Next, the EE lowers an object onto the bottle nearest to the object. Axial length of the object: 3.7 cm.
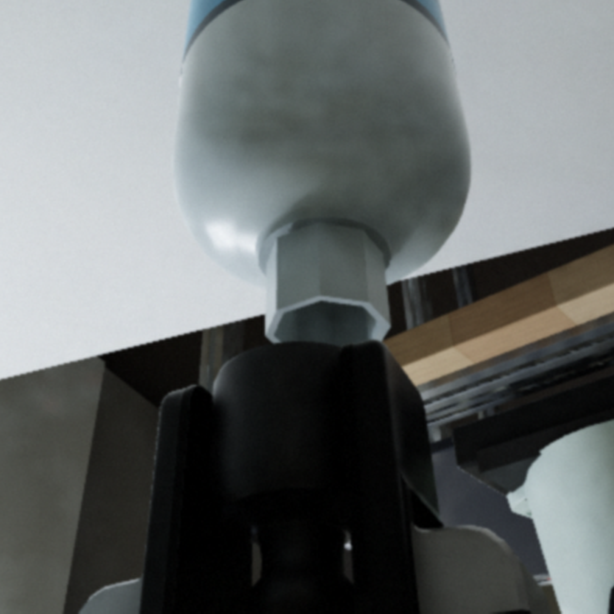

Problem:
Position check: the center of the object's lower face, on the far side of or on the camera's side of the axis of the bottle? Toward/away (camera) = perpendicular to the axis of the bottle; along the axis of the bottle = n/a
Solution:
camera's side
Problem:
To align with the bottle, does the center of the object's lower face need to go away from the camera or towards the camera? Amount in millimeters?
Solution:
4.2 mm away
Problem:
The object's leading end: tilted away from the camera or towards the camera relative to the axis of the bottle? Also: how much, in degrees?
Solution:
0 degrees
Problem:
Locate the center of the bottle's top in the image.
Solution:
(327, 331)
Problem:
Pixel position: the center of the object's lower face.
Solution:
(297, 381)
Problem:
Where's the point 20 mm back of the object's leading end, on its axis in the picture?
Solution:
(301, 504)
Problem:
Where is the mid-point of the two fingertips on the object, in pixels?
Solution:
(293, 391)
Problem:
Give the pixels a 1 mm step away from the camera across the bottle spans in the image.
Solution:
3.0
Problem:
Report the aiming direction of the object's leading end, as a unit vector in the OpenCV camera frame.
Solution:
[0.00, -0.73, 0.69]
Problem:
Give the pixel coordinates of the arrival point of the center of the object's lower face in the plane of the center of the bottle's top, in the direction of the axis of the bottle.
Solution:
(296, 318)
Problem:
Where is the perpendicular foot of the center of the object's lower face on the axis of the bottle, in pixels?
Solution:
(330, 393)
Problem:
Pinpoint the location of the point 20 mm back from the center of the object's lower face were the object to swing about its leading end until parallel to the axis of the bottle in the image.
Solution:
(299, 504)
